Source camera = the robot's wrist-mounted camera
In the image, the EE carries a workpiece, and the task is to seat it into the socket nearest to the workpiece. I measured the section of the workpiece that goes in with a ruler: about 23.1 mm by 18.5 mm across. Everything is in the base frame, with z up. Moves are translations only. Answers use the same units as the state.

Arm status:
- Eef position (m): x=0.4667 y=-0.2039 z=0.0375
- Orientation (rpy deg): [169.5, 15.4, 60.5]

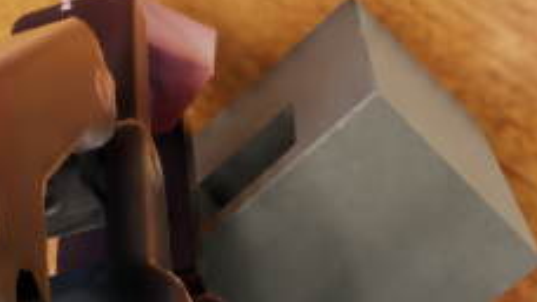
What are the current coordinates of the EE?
x=0.4667 y=-0.2039 z=0.0375

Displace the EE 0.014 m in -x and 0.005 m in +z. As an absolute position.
x=0.4527 y=-0.2039 z=0.0425

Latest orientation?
[169.5, 15.4, 60.5]
